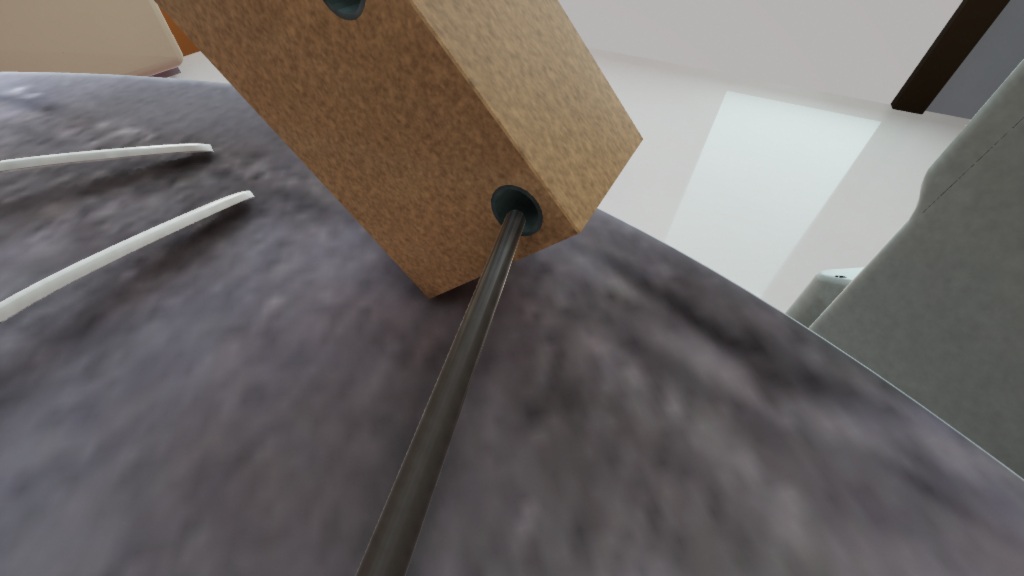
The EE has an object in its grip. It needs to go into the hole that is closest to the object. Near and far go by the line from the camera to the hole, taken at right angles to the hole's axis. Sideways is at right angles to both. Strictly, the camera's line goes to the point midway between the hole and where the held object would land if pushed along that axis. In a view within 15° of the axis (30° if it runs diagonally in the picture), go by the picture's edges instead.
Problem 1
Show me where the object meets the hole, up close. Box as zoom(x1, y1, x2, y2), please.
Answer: zoom(410, 130, 590, 310)
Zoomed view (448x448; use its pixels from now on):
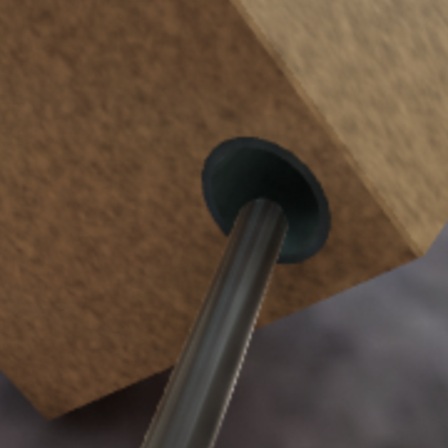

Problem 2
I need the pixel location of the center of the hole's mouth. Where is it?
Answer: (264, 203)

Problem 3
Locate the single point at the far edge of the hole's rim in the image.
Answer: (236, 235)

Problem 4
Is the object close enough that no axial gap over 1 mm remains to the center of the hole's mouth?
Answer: yes

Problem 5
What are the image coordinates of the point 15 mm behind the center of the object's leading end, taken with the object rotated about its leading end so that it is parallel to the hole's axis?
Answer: (165, 327)

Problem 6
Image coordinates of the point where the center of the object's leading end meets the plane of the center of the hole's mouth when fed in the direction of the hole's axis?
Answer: (270, 209)

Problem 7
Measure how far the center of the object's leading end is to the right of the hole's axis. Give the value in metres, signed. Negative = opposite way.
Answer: +0.0007

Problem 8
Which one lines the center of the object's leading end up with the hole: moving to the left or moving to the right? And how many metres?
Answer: 0.0007 m left

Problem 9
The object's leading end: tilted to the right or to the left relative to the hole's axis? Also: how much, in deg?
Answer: 13 degrees left

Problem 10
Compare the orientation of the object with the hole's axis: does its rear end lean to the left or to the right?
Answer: right

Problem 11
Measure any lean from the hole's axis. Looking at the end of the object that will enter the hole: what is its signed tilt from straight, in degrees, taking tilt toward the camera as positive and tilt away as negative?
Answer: -8°

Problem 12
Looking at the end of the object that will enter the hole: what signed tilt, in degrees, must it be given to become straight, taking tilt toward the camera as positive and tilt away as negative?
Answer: 8°
